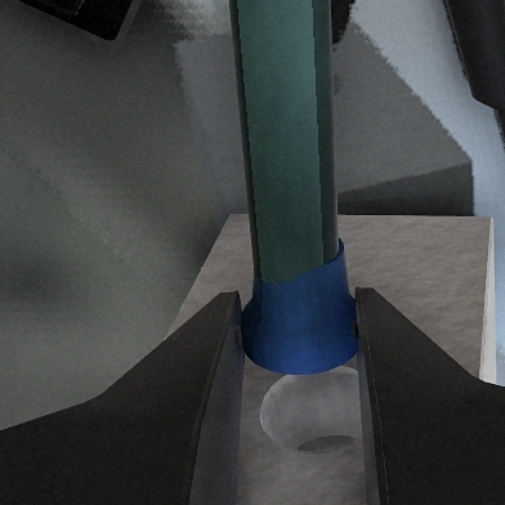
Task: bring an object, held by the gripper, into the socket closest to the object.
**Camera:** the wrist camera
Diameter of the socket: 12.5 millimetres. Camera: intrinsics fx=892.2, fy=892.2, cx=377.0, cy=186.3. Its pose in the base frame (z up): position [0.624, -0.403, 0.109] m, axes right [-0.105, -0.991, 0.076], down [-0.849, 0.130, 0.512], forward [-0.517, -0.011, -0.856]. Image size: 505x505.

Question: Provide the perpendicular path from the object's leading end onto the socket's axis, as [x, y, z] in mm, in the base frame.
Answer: [0.0, -0.4, -1.6]
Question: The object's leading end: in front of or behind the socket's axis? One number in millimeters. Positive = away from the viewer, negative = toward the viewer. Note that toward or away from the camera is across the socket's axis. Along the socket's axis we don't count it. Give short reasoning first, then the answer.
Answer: Leading end at x=302, y=342, socket at x=318, y=405
Gap along the axis ≈ 10.1 mm
Pushed straight in, it lands at x=315, y=417
Its miss has a component of 10.8 px toward the viewer
Scale that way ≈ 6.96 px/mm
Offset = 10.8 / 6.96 = 1.6 mm
Answer: -1.6
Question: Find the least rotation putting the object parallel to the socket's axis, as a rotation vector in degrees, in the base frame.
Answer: [0, -1, 5]
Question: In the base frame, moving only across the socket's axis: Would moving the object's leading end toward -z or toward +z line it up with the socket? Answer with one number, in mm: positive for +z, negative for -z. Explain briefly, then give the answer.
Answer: Move to the right ≈ 0.6 mm, along [-0.02, -0.99, -0.10]
Move away from the viewer ≈ 1.6 mm, along [0.00, 0.10, -1.00]
z: 0.6 × -0.1 + 1.6 × -1.0 = -1.7 mm
Answer: -1.7
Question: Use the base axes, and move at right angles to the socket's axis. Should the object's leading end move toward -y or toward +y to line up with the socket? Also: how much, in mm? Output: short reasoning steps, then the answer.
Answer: Move to the right ≈ 0.6 mm, along [-0.02, -0.99, -0.10]
Move away from the viewer ≈ 1.6 mm, along [0.00, 0.10, -1.00]
y: 0.6 × -0.99 + 1.6 × 0.1 = -0.4 mm
Answer: 0.4 mm -y
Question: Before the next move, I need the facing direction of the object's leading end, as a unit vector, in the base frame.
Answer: [-0.99, 0.10, 0.02]
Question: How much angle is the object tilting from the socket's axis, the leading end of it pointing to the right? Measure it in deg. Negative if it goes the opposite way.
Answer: -5
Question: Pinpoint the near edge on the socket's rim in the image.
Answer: x=326, y=450
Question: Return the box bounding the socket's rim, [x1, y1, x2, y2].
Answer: [259, 363, 378, 452]
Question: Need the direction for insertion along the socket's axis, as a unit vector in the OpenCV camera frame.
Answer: [0.08, 0.85, 0.52]
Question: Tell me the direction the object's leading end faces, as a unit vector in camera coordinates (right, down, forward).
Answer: [0.00, 0.87, 0.49]
